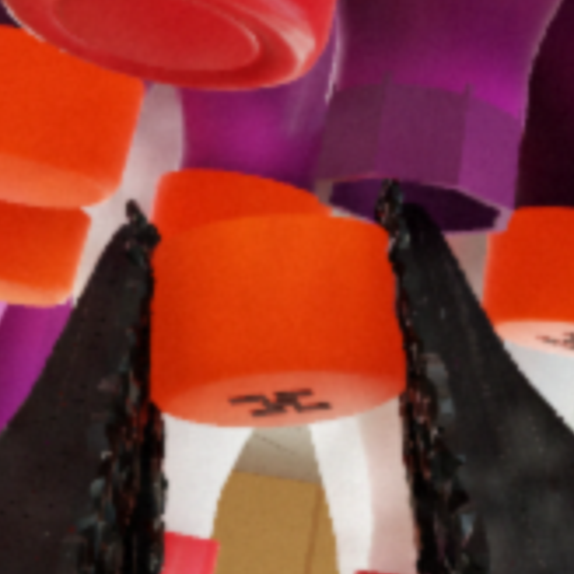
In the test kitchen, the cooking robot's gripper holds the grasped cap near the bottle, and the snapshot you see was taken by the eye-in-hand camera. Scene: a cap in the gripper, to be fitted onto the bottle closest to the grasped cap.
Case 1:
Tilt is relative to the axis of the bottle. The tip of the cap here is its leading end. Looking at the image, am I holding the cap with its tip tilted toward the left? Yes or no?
Yes
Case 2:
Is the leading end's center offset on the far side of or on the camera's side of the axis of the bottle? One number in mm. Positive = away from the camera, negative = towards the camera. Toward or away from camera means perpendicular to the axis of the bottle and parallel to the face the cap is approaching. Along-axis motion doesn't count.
0.5
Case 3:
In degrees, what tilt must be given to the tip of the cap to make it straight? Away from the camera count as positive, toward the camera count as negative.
-6°
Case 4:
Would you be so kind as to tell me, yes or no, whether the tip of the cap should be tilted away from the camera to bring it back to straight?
No
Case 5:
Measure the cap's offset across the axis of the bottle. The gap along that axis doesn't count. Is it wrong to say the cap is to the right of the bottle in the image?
Yes
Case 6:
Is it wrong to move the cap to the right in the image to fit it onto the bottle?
No
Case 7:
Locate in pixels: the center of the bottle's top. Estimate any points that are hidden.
(412, 206)
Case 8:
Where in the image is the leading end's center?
(274, 260)
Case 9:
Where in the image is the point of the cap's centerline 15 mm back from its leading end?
(280, 393)
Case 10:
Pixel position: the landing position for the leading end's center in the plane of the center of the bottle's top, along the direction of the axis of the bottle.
(287, 186)
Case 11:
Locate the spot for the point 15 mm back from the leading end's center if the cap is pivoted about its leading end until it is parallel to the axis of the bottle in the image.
(249, 394)
